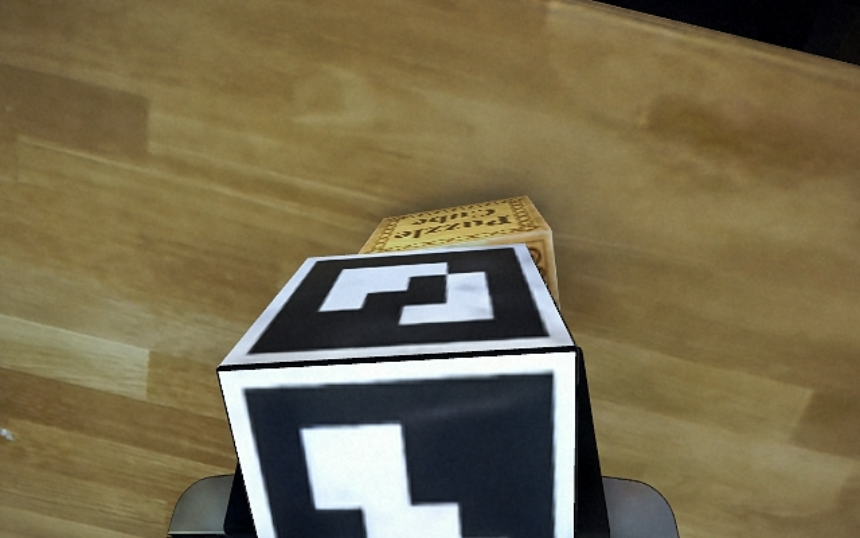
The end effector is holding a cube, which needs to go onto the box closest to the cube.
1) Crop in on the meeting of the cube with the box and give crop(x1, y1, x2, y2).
crop(140, 28, 650, 538)
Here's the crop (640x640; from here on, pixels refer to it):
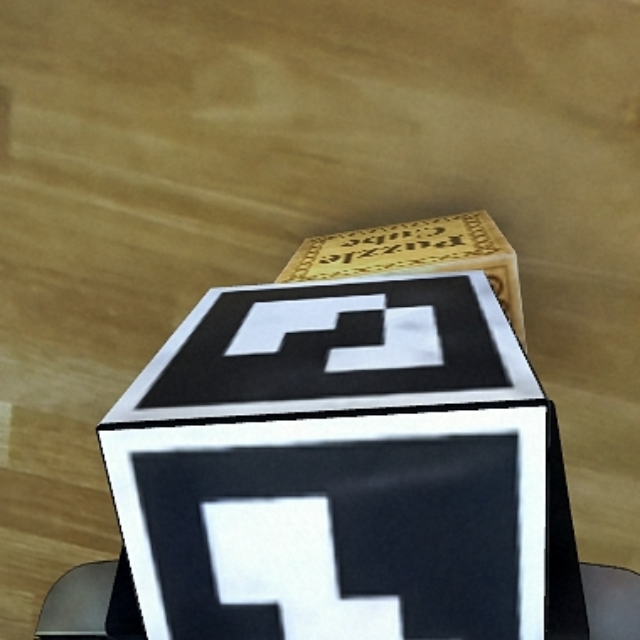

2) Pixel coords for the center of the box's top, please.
(408, 387)

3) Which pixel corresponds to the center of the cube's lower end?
(357, 403)

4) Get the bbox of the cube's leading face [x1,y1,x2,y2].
[208, 268, 490, 518]

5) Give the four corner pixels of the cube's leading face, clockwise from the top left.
(208, 287), (485, 268), (490, 507), (246, 518)

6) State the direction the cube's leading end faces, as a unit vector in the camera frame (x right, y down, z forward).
[0.03, -0.33, 0.94]

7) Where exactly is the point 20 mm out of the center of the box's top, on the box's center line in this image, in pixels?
(408, 427)

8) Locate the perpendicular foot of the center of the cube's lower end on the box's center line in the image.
(408, 423)

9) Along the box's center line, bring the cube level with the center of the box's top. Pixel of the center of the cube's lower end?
(362, 369)

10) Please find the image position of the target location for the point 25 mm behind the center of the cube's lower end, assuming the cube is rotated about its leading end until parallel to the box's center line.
(346, 465)

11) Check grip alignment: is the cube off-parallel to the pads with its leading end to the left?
yes

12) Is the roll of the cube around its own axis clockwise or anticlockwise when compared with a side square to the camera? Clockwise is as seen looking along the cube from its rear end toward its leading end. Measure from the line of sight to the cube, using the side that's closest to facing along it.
anticlockwise

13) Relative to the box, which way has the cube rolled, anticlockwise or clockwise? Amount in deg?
clockwise, 5°

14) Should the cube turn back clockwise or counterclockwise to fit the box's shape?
counterclockwise

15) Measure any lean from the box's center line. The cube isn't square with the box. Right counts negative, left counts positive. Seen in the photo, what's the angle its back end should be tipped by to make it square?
2°

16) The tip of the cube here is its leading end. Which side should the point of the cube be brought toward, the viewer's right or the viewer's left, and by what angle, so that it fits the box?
The viewer's right, 2°

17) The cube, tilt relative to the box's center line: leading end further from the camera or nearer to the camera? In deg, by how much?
nearer, 2°

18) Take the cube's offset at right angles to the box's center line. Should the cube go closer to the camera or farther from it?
Farther

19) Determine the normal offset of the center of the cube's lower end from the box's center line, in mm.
12 mm
